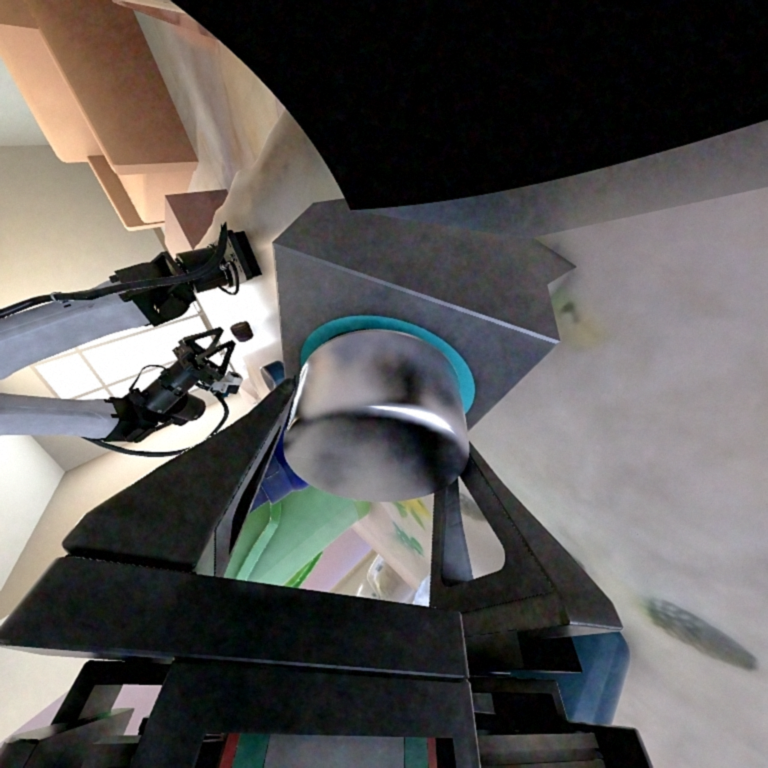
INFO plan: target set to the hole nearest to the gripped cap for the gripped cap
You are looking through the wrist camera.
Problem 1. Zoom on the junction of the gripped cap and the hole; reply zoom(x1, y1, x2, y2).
zoom(230, 200, 550, 520)
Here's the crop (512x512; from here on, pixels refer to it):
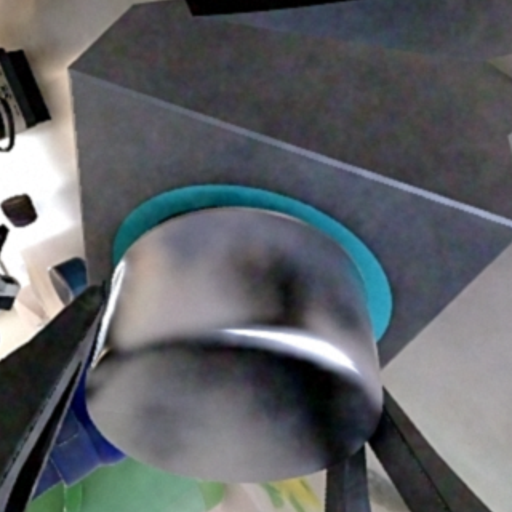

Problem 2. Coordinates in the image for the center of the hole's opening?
[246, 299]

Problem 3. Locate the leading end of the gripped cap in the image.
[239, 308]

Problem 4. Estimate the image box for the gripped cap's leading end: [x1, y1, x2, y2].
[115, 203, 365, 379]

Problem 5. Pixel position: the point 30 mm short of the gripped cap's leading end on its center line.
[234, 400]

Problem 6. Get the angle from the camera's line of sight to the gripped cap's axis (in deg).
46.6°

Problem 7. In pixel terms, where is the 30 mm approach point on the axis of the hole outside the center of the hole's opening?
[220, 384]

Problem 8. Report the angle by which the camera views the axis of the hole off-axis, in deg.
52.8°

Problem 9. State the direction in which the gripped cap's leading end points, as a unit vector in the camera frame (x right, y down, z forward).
[0.03, -0.70, 0.71]

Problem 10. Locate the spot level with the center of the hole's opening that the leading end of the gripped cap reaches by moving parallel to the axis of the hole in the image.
[247, 283]

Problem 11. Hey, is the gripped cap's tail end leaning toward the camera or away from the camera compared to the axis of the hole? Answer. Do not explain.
Toward

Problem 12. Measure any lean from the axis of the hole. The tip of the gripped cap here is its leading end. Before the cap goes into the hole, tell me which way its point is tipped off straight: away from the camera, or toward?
Away

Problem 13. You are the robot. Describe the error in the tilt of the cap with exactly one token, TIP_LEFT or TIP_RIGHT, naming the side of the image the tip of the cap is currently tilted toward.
TIP_LEFT

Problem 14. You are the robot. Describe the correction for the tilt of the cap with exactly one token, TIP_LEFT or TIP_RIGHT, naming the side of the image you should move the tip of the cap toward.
TIP_RIGHT

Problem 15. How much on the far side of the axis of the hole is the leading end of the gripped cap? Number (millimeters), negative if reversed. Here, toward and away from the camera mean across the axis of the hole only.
-7.9

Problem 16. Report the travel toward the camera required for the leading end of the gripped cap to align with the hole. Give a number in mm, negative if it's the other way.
-7.9

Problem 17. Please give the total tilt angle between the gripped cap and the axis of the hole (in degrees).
12.9°
